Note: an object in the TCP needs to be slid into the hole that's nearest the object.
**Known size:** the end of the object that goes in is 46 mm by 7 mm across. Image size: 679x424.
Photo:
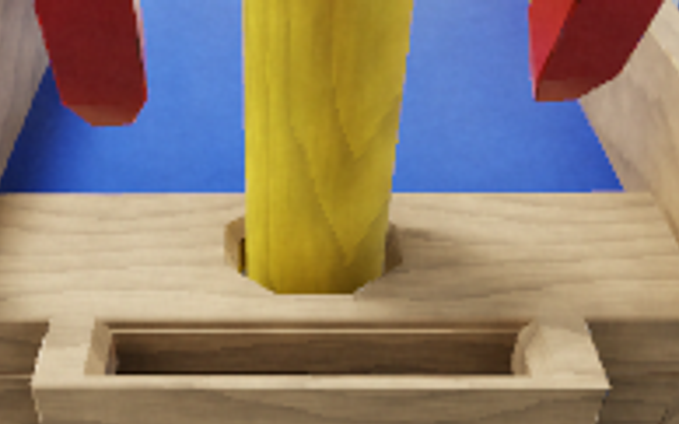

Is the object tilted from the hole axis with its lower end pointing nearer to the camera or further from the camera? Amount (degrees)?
30° further
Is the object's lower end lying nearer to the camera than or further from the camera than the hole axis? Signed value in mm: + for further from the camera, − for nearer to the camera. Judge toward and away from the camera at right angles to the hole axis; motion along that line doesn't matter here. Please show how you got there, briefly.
Lower end at (333, 95), hole at (316, 344)
Gap along the axis ≈ 26.4 mm
Pushed straight in, it lands at (319, 344)
Its miss has a component of 0.8 px further from the camera
Scale that way ≈ 5.5 px/mm
Offset = 0.8 / 5.5 = 0.1 mm
=> 0.1
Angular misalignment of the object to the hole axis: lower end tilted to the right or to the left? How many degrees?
4° left
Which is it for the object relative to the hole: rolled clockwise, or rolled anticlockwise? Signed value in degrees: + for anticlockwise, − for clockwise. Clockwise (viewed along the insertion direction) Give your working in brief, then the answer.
Across its lower end, its midline runs from (84, 109) to (578, 82)
Matched to the hole, that would run from (84, 89) to (580, 101)
So it's rolled about 5° anticlockwise
=> 5
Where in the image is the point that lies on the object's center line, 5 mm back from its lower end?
(340, 53)
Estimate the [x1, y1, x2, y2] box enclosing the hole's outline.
[92, 317, 547, 374]
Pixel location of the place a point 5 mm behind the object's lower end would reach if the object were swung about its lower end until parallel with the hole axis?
(337, 32)
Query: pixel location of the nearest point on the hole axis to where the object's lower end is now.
(330, 96)
